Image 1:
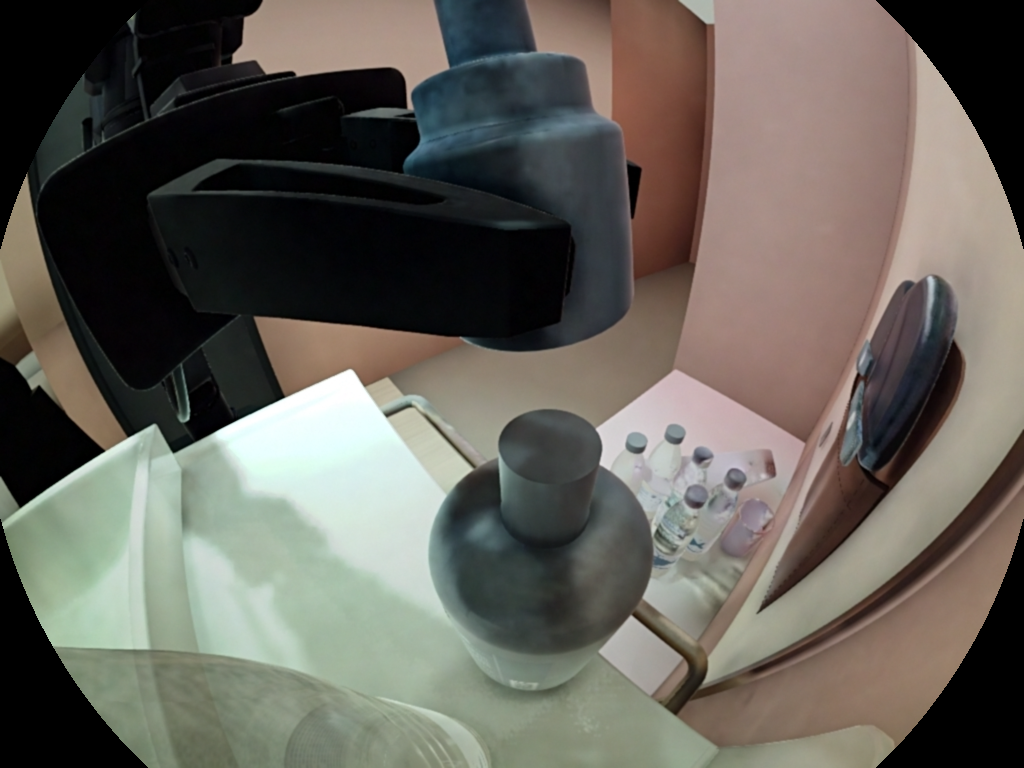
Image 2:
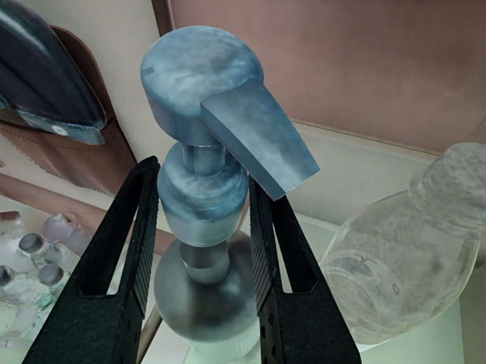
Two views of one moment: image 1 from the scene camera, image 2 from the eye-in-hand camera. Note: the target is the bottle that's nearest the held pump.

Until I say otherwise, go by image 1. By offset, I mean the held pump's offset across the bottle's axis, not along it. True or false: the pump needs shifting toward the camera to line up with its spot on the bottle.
False
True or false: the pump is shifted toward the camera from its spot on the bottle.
True
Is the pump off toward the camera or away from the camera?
toward the camera
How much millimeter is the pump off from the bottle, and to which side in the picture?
3 mm to the left
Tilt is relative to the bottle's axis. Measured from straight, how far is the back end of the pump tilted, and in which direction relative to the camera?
4°, toward the camera
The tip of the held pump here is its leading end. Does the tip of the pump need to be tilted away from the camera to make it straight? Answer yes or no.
no
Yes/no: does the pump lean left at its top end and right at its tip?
yes
